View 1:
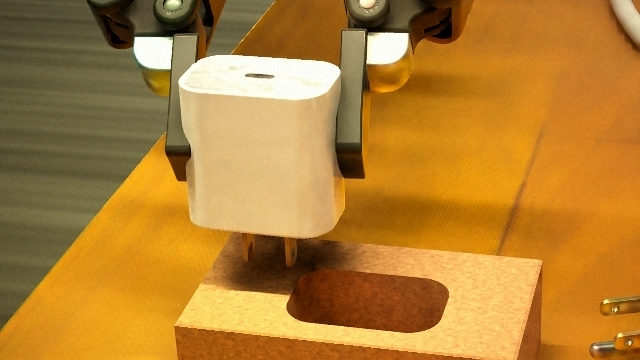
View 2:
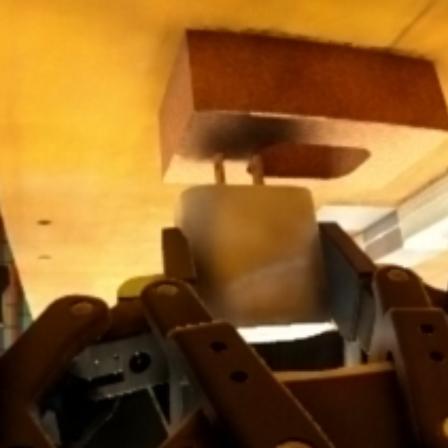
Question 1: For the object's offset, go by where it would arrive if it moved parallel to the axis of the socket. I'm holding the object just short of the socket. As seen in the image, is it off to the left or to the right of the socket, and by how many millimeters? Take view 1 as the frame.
To the left, 27 mm

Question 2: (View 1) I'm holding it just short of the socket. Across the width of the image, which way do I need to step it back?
To the right.

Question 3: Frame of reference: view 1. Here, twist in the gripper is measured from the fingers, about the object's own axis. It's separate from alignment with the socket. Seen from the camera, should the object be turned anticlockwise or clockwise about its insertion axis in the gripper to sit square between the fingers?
Anticlockwise

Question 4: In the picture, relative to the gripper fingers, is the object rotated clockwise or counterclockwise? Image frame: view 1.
It's rotated clockwise.

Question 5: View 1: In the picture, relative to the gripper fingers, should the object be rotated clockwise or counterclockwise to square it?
It should be rotated counterclockwise.

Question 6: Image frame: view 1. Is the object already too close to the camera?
No

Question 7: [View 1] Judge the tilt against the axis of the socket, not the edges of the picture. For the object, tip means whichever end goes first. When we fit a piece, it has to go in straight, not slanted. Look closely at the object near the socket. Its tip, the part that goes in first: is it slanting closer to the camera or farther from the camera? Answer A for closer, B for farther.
A
